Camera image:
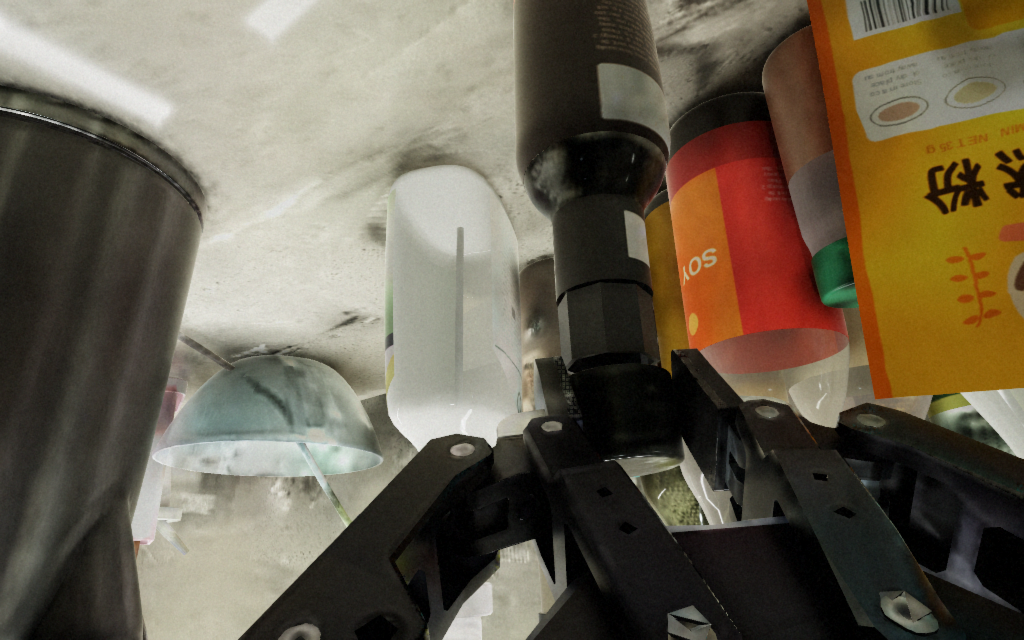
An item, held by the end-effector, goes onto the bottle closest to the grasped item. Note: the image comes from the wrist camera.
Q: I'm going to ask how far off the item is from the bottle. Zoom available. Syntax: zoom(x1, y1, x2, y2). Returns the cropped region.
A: zoom(490, 330, 700, 540)
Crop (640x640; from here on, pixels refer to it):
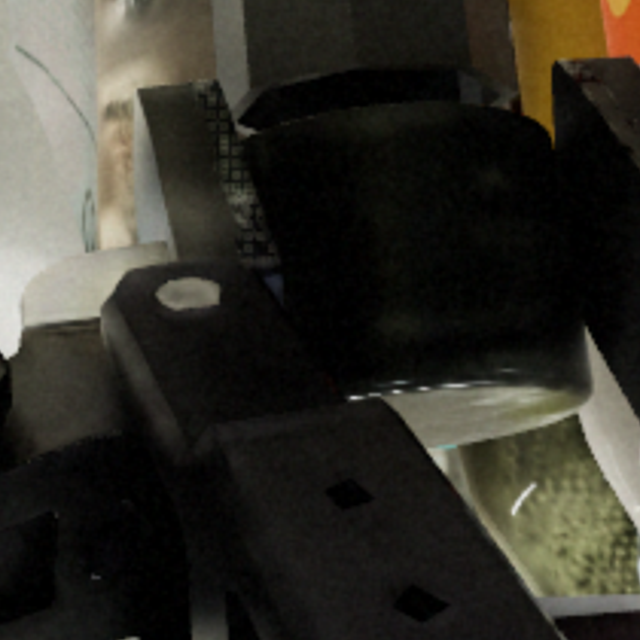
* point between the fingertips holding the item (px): (382, 173)

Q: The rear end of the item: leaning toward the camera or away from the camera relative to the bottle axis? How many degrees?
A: toward, 1°

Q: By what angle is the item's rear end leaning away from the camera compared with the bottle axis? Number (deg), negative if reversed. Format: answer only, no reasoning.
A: -1
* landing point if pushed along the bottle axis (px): (364, 97)

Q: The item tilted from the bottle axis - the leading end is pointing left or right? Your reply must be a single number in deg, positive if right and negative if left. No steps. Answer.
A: -3
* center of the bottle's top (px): (366, 108)
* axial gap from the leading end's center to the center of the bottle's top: 6.2 mm
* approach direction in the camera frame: [-0.04, -0.93, 0.37]
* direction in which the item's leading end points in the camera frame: [-0.08, -0.91, 0.40]
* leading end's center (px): (371, 161)

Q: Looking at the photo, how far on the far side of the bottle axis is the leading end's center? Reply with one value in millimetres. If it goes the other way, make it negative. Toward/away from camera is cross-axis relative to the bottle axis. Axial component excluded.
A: -3.7

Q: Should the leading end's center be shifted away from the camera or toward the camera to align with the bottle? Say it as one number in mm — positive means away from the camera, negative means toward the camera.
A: 3.7

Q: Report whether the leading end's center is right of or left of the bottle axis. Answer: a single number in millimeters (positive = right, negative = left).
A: -0.1

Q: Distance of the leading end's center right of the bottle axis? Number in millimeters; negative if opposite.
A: -0.1
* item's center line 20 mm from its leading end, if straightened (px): (393, 376)
